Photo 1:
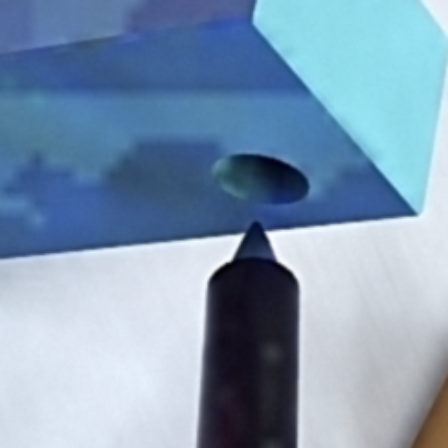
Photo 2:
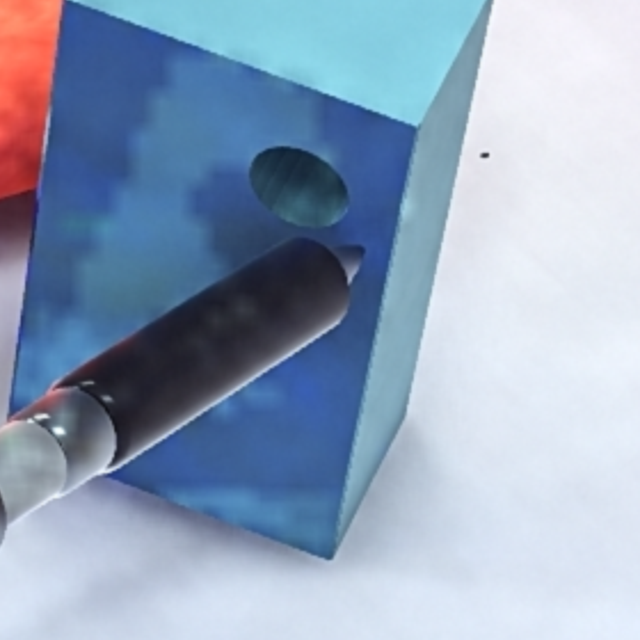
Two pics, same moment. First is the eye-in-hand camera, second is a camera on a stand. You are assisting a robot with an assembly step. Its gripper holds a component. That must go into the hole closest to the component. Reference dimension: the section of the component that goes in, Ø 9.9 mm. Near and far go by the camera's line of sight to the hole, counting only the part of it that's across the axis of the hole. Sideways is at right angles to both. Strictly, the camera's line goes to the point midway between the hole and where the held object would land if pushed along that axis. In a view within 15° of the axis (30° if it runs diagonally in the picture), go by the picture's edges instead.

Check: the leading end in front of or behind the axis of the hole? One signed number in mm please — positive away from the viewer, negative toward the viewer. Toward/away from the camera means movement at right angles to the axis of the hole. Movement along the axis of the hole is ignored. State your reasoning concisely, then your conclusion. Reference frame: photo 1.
Photo 1: leading end at (256, 224), hole at (260, 179)
Photo 2: leading end at (361, 249), hole at (298, 187)
Let g be the gap along the axis, d the offset away from photo 1's camera, and s the offset to the right in photo 1
s ≈ 0.6 mm
In photo 1 it looks 4.9 mm out along the axis: 0.88 g + 0.48 d = 4.9
In photo 2 it looks 8.5 mm across the axis (right is positive): 0.92 d + 0.38 s = 8.5
Solving: g = 0.7 mm, d = 9.0 mm
=> 9.0
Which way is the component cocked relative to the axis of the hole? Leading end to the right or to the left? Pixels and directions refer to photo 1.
Left
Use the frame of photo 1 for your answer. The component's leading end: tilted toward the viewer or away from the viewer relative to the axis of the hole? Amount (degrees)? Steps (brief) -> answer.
If it were straight, the component would be seen about 63° from end-on
It's seen about 41° from end-on
Its back end leans 63 - 41 = 22° toward the viewer, so its leading end points away from the viewer
=> Away, 22°
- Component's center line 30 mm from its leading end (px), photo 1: (247, 427)
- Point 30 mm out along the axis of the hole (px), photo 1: (201, 442)
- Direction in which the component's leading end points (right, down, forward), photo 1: [-0.08, -0.58, 0.81]
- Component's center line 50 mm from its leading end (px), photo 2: (92, 421)
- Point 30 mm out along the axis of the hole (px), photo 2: (188, 389)
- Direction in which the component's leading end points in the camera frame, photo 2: [0.49, -0.33, 0.80]
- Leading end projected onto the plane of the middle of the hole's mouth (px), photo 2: (363, 244)
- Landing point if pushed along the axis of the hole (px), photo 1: (257, 218)
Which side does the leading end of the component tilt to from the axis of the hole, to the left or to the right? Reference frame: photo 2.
Right
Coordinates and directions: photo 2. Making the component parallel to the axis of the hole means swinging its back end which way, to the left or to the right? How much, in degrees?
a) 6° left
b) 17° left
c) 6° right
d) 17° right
d
